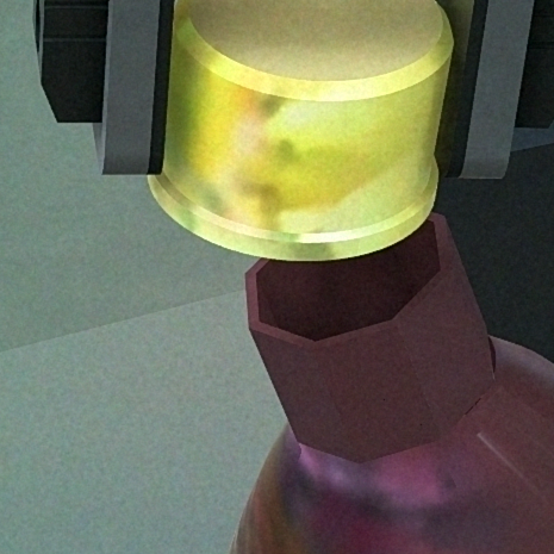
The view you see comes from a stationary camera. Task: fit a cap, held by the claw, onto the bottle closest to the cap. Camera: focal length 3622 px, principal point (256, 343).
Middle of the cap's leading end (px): (291, 182)
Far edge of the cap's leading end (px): (261, 103)
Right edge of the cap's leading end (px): (430, 175)
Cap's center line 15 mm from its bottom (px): (304, 72)
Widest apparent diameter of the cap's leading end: 289 px
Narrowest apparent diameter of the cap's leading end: 158 px
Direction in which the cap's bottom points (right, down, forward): [-0.09, 0.80, 0.59]
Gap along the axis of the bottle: 25 mm
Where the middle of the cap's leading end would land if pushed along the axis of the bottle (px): (353, 337)
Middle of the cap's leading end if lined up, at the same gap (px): (285, 116)
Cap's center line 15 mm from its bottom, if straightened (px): (250, 81)
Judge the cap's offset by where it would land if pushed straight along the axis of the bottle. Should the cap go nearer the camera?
No
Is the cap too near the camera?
Yes
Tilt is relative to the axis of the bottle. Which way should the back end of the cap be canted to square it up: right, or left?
It should be canted left.
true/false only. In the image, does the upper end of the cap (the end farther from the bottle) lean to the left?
false
